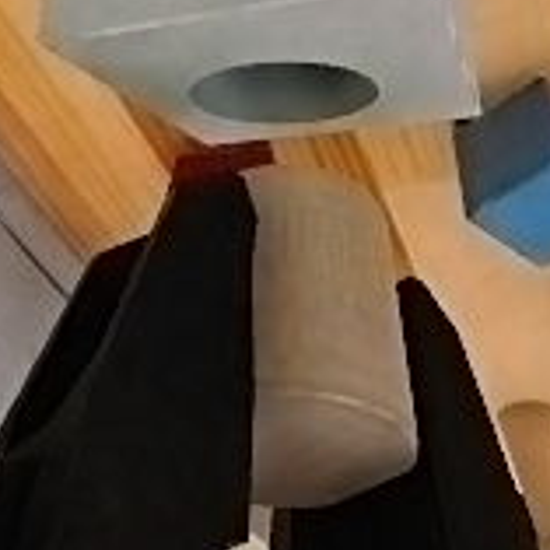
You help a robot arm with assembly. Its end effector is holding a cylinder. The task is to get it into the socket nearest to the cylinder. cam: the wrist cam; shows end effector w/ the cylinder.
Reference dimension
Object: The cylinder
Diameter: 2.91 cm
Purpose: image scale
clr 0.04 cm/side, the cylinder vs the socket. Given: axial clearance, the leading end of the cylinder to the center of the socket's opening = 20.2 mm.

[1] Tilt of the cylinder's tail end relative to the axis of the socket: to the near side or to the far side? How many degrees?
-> 28 deg to the near side
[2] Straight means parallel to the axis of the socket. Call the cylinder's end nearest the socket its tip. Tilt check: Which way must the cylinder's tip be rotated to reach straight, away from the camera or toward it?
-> The tip must be rotated 28° toward the camera.
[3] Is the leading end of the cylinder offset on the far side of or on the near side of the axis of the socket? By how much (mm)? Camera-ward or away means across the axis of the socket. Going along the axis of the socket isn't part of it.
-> 0.2 mm to the far side
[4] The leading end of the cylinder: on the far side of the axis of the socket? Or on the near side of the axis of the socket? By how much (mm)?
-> 0.2 mm to the far side
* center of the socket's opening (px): [283, 96]
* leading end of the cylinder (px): [285, 229]
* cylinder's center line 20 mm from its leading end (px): [286, 367]
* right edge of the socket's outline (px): [378, 95]
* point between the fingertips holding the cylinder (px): [279, 271]
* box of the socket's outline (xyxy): [189, 61, 379, 124]
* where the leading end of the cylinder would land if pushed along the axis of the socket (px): [283, 97]
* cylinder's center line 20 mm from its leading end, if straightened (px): [288, 385]
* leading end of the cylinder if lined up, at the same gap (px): [286, 229]
